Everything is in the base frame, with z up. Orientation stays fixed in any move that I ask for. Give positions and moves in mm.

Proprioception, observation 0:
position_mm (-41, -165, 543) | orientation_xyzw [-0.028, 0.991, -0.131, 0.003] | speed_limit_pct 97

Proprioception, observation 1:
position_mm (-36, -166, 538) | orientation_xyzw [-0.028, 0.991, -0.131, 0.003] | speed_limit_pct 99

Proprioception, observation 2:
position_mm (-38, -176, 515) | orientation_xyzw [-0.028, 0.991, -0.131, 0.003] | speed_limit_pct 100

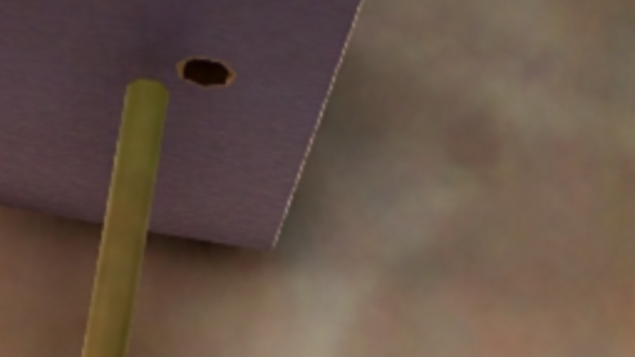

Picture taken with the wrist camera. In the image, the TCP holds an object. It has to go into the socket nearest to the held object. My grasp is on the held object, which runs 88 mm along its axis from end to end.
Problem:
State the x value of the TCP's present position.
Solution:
-38
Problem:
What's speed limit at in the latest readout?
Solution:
100%
